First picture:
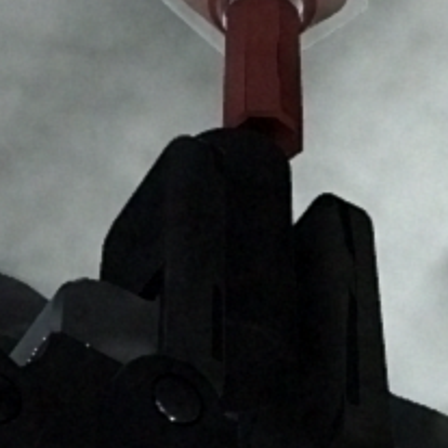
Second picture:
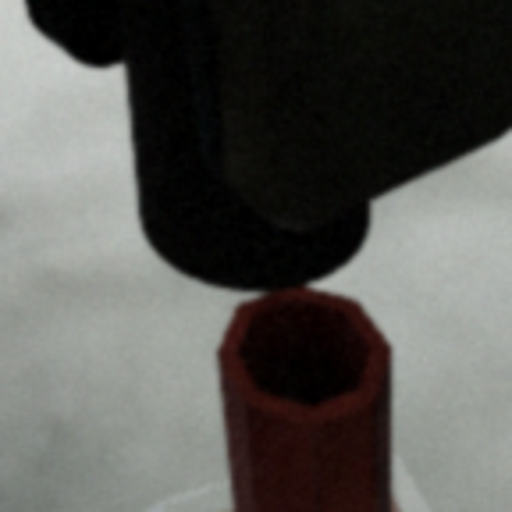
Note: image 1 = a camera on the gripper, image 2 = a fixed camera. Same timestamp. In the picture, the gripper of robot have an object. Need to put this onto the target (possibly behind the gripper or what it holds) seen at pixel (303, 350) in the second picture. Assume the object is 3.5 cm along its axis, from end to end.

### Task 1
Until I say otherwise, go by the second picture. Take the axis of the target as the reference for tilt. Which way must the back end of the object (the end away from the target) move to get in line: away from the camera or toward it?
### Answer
Toward it
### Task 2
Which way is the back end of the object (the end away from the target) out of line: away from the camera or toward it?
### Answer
Away from the camera
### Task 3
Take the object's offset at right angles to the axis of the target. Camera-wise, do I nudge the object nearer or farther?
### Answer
nearer
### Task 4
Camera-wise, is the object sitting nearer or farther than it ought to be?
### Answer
farther
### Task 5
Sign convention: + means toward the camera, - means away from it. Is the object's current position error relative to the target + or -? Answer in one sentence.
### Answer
The error is -.
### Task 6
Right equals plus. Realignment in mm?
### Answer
3.1 mm
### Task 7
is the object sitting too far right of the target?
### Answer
no
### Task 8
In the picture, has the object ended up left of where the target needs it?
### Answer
Yes
